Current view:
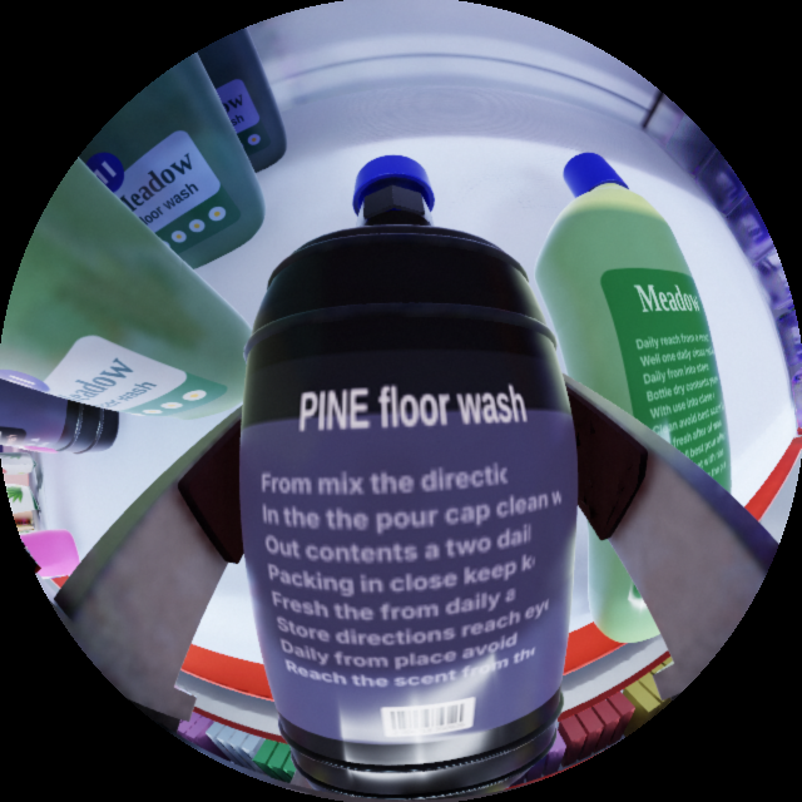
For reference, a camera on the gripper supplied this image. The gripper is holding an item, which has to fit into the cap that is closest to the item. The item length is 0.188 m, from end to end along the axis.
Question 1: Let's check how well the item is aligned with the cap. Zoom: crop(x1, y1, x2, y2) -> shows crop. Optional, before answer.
crop(190, 60, 600, 470)
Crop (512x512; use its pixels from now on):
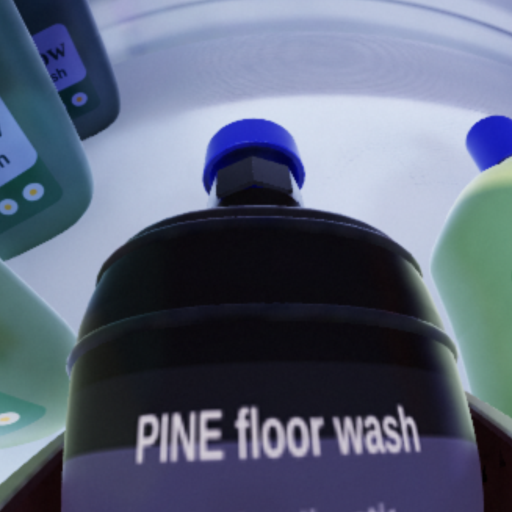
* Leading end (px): (254, 194)
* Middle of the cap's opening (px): (253, 180)
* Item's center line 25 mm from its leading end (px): (257, 248)
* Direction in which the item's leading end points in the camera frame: [-0.05, -0.95, 0.31]
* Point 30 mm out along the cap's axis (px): (259, 249)
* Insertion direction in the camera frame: [-0.06, -0.99, 0.15]
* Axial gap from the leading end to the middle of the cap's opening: 10.8 mm
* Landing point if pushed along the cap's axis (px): (252, 172)
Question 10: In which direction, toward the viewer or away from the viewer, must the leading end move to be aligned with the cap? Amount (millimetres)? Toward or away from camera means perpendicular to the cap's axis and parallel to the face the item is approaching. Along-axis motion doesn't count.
3.4 mm away
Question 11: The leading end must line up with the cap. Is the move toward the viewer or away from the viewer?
Away
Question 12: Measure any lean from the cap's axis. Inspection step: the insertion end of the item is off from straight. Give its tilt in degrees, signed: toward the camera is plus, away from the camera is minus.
-9°
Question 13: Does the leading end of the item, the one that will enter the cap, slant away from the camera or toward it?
away
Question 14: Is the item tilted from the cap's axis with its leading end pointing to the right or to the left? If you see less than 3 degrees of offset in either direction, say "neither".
neither
